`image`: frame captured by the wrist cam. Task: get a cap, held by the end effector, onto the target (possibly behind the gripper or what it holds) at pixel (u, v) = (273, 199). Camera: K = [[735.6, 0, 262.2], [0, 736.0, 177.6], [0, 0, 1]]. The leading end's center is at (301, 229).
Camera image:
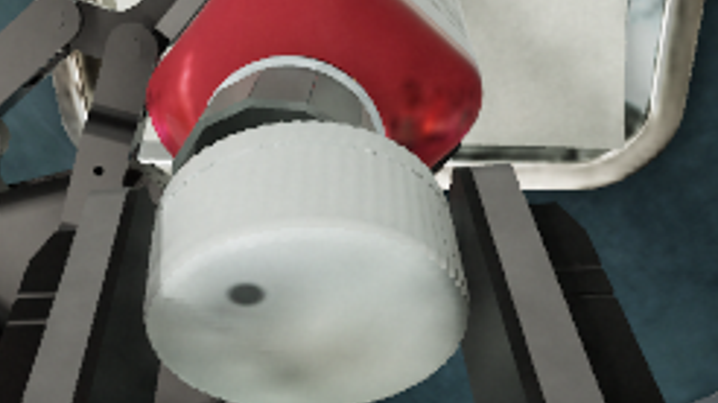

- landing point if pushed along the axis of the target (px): (312, 185)
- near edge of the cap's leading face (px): (346, 121)
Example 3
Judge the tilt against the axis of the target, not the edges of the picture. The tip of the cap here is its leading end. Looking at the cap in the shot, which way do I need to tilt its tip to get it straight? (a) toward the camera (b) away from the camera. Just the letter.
b
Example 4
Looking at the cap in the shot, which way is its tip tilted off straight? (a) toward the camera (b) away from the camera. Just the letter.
a
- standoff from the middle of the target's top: 13.8 mm
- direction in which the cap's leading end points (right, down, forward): [0.00, -0.70, 0.72]
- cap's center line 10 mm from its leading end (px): (303, 286)
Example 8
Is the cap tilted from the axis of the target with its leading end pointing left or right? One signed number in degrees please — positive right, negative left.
-13
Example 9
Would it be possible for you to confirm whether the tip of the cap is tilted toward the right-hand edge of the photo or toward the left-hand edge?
It is tilted toward the left-hand edge.
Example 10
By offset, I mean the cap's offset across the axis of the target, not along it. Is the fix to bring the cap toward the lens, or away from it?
Away from the lens, 4.6 mm.
